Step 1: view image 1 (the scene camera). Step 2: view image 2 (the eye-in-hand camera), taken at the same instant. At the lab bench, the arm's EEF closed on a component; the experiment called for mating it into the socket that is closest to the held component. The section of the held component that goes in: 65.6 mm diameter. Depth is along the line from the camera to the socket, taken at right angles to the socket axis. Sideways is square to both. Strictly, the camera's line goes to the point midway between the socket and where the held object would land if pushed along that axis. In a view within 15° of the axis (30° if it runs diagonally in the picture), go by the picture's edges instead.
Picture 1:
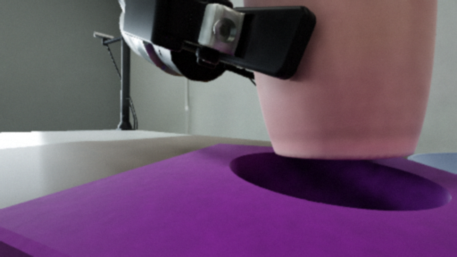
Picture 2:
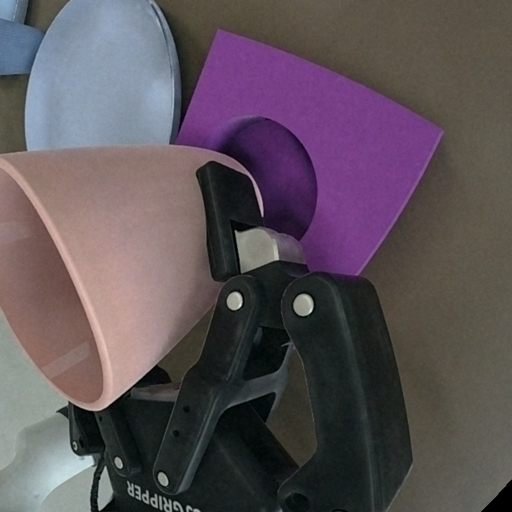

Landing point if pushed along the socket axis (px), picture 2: (219, 204)
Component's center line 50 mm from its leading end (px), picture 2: (144, 238)

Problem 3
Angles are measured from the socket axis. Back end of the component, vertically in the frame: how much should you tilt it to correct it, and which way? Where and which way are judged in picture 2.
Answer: 7°, up
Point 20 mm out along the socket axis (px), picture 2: (224, 194)

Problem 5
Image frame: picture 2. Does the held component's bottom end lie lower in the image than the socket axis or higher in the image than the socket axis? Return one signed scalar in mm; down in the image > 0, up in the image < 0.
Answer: 3.8

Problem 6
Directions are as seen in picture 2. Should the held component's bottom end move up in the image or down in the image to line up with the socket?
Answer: Up

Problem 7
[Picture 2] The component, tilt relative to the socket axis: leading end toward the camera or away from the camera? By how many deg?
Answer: Away, 1°
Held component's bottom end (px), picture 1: (332, 152)
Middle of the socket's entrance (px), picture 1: (313, 167)
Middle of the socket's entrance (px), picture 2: (247, 189)
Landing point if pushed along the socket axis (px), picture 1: (332, 161)
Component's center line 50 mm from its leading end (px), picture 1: (324, 50)
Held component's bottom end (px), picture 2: (214, 205)

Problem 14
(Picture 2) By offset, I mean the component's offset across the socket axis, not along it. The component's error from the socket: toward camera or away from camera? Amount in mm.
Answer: Away from camera, 17.7 mm.
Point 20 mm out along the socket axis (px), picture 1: (315, 118)
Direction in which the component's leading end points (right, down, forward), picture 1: [0.05, 1.00, -0.06]
